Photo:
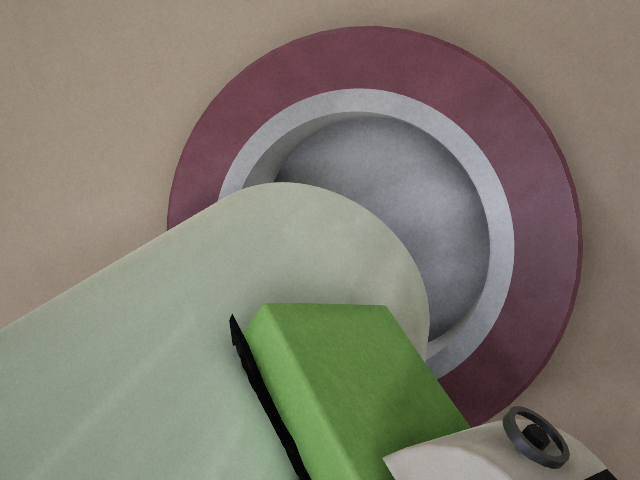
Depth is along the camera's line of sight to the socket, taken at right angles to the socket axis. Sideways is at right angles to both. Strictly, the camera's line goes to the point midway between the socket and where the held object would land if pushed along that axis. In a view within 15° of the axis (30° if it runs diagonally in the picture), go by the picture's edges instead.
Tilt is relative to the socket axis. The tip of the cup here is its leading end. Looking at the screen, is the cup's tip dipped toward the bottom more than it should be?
No
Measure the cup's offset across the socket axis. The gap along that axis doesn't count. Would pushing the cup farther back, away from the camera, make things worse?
Yes
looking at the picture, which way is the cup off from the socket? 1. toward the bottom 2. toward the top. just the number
1
